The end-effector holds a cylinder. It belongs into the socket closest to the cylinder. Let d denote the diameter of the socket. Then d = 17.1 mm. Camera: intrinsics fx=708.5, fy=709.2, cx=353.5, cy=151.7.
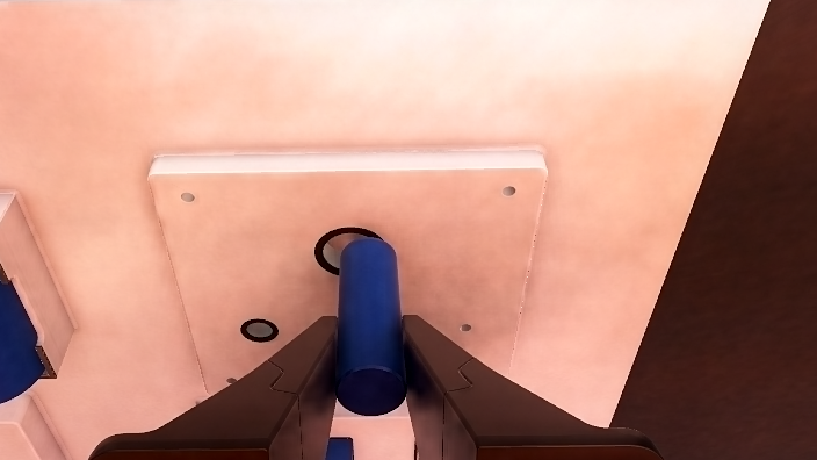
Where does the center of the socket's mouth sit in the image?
(351, 253)
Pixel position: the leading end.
(368, 259)
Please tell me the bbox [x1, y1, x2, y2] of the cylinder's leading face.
[339, 236, 396, 281]
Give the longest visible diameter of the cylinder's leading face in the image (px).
57 px
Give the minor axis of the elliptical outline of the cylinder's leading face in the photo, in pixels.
45 px
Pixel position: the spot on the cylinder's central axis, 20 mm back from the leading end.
(369, 306)
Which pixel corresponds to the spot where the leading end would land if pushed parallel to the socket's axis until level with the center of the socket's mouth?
(368, 238)
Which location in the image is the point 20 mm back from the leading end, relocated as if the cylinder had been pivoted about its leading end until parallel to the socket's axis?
(369, 315)
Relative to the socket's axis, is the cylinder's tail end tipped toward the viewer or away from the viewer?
Toward
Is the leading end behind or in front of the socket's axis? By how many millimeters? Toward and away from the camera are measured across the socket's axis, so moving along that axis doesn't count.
In front, 6.5 mm
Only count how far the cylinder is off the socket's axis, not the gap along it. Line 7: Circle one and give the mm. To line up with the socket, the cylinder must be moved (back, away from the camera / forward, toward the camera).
Back, away from the camera, 6.5 mm
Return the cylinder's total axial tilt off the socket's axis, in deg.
10°
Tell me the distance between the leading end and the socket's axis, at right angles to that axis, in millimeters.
8.3 mm
